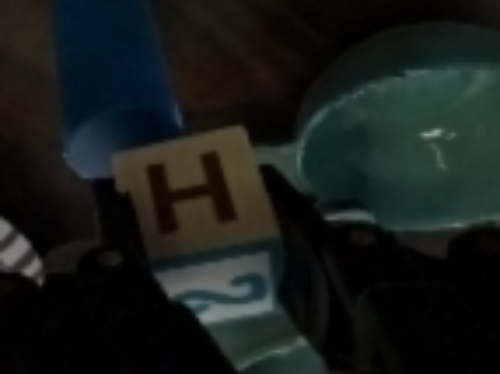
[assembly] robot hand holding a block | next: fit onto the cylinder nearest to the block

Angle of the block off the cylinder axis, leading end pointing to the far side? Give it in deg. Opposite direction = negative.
1
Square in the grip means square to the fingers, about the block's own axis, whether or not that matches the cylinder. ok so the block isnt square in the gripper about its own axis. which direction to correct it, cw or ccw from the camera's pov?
cw
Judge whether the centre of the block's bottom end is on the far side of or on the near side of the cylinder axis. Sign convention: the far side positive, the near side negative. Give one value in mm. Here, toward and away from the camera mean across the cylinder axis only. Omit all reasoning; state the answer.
5
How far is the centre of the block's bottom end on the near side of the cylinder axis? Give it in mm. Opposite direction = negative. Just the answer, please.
-5
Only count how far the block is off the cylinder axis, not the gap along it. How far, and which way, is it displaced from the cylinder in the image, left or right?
12 mm right
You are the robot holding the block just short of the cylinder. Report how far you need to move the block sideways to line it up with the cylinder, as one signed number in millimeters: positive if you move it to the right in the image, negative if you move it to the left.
-12 mm
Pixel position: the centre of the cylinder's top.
[125, 148]
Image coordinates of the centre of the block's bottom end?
[183, 176]
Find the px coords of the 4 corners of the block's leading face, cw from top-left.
[108, 151], [242, 121], [251, 198], [131, 224]
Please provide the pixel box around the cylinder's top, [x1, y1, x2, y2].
[65, 107, 185, 185]
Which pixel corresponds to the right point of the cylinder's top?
[184, 136]
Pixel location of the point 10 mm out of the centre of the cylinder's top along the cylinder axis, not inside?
[131, 181]
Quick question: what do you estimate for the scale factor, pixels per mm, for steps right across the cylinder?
4.1
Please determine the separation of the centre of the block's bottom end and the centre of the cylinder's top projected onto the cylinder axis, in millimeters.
8
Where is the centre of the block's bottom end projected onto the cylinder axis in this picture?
[130, 175]
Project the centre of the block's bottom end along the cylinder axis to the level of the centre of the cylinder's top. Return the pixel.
[176, 150]
